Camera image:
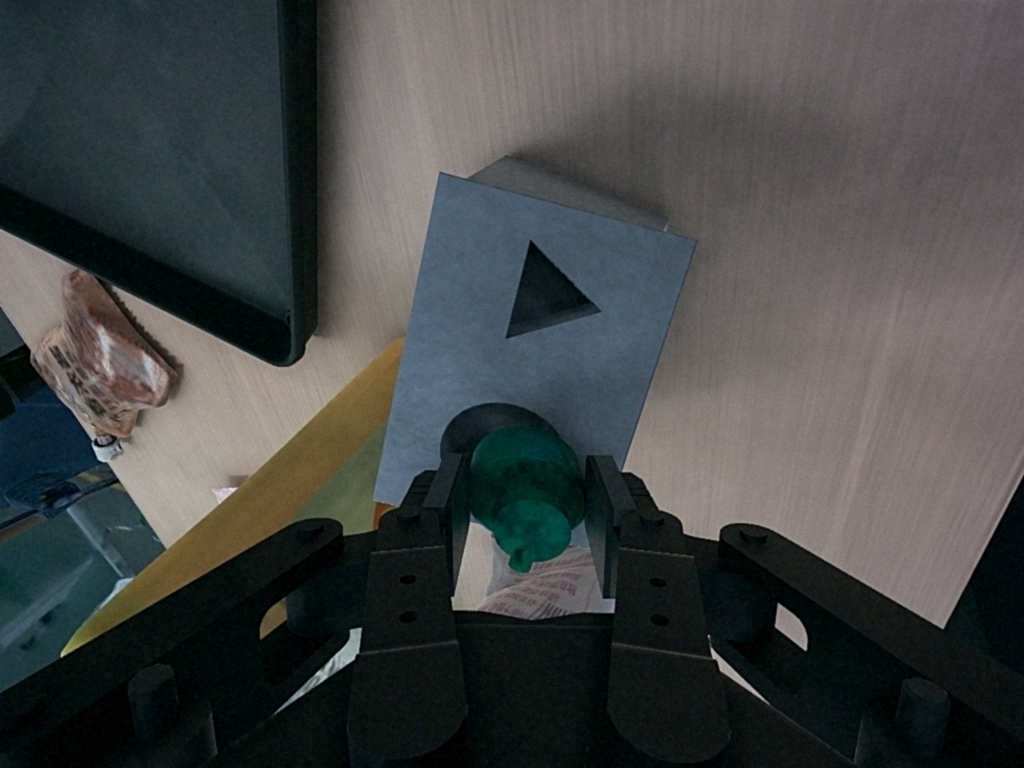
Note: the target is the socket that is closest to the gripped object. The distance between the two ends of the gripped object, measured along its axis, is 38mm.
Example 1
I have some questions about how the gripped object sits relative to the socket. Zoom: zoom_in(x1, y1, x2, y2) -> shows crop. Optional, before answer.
zoom_in(370, 320, 670, 620)
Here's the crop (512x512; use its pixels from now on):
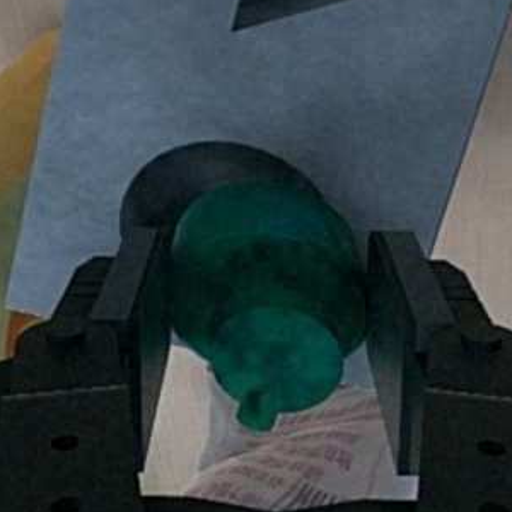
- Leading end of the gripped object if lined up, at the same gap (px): (228, 231)
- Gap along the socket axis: 0.3 mm
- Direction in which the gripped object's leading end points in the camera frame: [-0.01, -0.28, 0.96]

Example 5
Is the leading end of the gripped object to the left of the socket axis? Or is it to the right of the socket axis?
Right

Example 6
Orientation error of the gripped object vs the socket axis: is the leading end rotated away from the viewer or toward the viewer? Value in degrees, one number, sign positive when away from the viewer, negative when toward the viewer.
-1
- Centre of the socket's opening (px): (228, 231)

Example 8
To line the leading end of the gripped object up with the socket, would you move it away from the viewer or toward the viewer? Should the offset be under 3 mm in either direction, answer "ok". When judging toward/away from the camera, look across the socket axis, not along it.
Toward

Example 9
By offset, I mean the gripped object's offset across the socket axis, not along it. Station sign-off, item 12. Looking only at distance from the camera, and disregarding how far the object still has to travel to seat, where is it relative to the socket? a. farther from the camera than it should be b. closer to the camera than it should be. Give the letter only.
a
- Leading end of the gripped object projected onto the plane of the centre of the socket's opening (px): (268, 255)
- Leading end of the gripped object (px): (268, 256)
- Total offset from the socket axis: 8.7 mm
